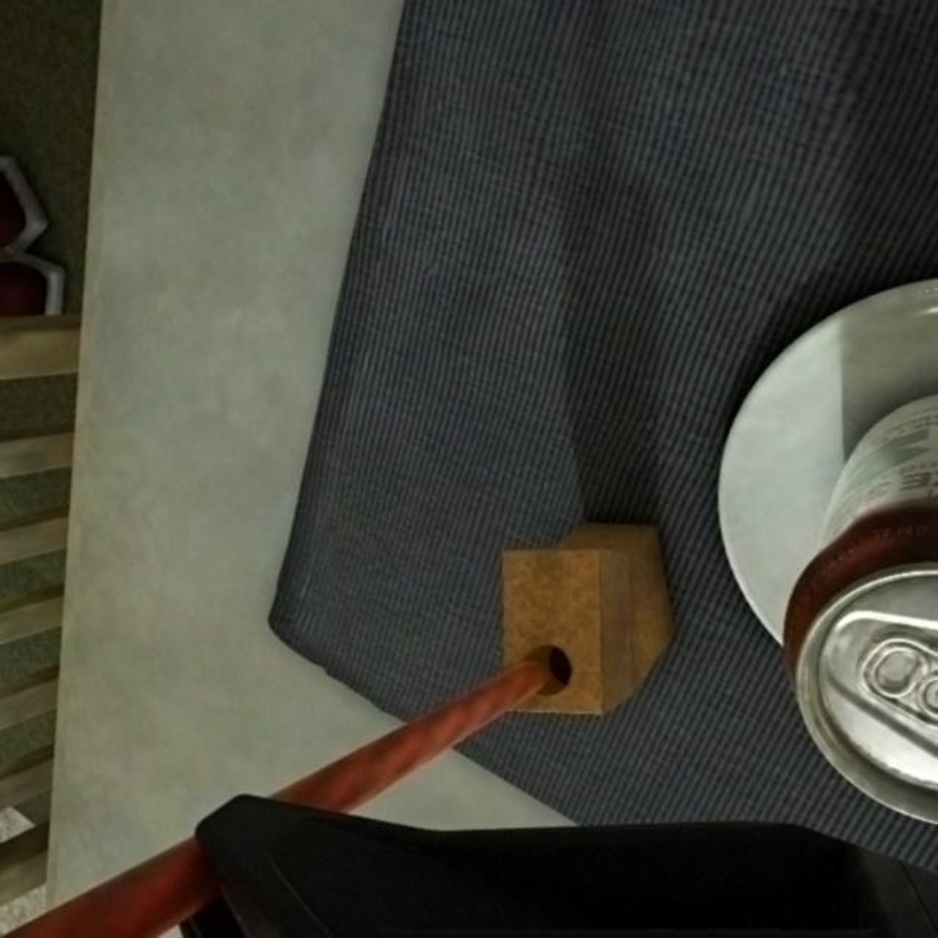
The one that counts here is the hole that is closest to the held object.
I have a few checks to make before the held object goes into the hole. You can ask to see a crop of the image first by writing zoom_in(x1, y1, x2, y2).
zoom_in(460, 600, 610, 750)
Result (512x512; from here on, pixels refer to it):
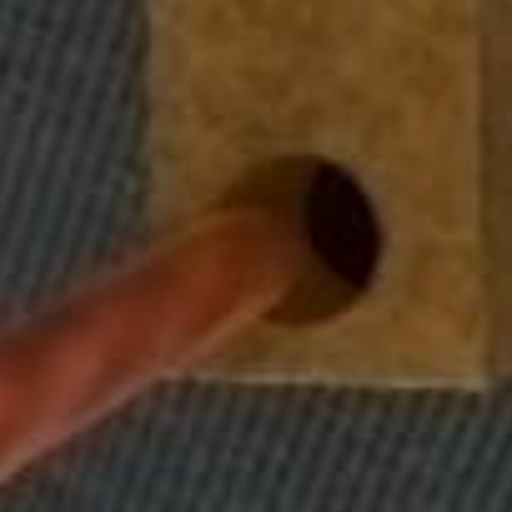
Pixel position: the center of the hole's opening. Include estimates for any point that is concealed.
(295, 239)
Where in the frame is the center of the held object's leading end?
(245, 258)
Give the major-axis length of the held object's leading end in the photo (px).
106 px
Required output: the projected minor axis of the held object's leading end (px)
98 px
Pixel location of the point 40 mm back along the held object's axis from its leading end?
(76, 357)
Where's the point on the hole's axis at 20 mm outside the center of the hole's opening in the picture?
(232, 258)
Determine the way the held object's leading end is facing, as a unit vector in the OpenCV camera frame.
[0.35, 0.04, 0.94]
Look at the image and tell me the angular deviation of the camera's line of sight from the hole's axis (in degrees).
14°
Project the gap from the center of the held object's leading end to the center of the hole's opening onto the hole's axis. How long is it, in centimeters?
Unclear from nearly end-on: probably 0 to 2.7 cm. A look from the side would help.
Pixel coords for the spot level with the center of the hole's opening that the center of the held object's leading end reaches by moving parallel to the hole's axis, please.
(270, 251)
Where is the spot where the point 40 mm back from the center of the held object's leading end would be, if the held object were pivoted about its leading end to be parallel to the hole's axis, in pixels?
(96, 304)
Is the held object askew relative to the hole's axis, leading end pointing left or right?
right
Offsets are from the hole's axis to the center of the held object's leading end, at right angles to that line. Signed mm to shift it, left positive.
-2 mm
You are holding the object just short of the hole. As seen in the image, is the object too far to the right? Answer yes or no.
No
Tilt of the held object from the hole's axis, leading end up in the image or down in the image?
up
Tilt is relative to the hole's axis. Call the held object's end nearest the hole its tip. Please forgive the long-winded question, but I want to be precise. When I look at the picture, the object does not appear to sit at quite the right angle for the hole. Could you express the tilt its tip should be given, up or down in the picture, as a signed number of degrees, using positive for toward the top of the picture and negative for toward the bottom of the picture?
-5°
